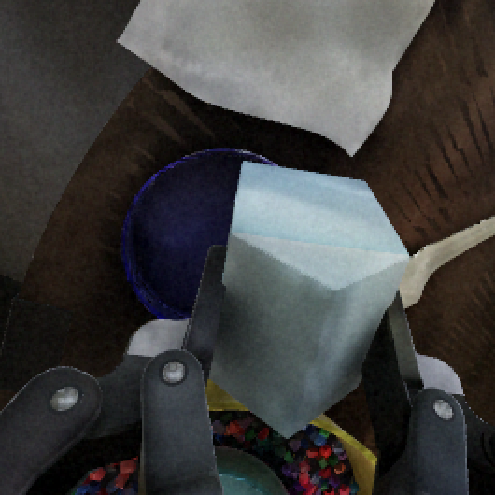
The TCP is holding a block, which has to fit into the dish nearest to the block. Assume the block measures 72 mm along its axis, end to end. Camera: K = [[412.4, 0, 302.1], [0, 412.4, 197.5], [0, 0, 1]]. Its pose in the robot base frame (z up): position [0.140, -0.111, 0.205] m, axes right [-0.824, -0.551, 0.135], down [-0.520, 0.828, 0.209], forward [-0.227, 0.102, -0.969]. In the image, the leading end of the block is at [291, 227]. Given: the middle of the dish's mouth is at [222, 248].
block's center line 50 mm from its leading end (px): [305, 312]
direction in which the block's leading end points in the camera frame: [-0.10, -0.43, 0.90]
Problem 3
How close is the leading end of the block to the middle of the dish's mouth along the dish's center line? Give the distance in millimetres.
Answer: Can't tell exactly at this size: roughly 27 to 48 mm. A closer look would help.
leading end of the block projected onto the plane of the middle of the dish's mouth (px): [284, 210]
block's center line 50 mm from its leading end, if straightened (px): [310, 277]
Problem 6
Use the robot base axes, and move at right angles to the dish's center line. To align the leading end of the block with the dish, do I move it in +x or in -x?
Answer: +x
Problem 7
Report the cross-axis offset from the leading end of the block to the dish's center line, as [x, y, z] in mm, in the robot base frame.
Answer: [14.7, 30.8, 0.0]
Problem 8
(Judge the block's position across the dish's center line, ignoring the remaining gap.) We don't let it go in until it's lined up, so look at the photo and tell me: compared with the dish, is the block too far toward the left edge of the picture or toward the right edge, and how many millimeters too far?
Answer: Toward the right edge, 30.1 mm
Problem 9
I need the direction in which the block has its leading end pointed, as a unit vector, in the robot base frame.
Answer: [0.10, -0.21, -0.97]
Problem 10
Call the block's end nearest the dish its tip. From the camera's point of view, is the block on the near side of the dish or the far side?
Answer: The near side.
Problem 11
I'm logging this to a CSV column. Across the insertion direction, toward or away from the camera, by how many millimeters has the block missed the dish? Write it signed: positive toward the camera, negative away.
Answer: 16.1
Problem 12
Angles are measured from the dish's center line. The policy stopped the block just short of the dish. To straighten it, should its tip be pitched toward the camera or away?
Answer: Its tip should be pitched away from the camera.
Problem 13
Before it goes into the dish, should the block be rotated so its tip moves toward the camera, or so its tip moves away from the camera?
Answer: It should be rotated so its tip moves away from the camera.
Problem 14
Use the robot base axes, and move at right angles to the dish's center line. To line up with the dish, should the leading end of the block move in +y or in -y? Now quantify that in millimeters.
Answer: +y, 30.8 mm
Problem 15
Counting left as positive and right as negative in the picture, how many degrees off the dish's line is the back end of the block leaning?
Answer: 2°
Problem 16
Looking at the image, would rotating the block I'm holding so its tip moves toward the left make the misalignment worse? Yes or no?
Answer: No
